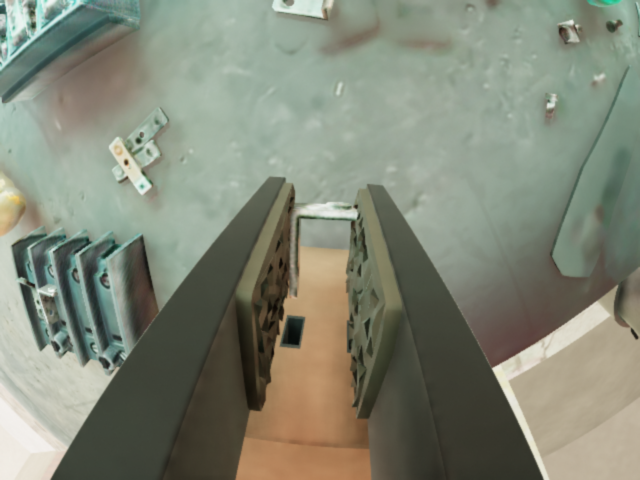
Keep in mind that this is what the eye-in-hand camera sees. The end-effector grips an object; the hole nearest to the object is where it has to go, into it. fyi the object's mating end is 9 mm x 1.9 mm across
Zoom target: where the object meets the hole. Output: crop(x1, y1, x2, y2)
crop(140, 150, 410, 420)
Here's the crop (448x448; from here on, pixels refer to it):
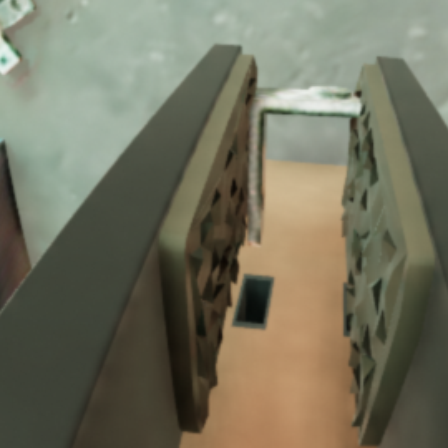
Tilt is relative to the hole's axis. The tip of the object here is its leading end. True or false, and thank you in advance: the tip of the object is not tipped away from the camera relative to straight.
True
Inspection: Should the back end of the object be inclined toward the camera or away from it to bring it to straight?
The back end should be inclined 8° toward the camera.
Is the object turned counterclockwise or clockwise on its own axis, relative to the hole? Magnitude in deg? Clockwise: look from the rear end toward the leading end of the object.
Counterclockwise, 3°
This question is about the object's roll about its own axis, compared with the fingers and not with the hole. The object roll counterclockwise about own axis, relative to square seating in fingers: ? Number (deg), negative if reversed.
1
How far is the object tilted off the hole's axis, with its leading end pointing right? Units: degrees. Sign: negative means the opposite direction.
0
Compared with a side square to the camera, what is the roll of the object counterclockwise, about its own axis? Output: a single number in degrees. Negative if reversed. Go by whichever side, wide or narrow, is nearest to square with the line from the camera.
-4
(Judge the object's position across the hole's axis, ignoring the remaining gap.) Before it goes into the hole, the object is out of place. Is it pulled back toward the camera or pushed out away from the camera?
Pulled back
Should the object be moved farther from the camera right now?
Yes
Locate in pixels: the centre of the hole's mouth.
[254, 300]
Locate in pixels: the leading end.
[256, 237]
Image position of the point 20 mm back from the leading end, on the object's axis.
[259, 107]
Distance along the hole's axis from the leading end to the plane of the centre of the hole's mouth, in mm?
15 mm
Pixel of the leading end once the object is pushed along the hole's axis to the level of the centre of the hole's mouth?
[254, 311]
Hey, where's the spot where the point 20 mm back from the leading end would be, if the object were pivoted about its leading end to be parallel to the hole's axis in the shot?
[260, 113]
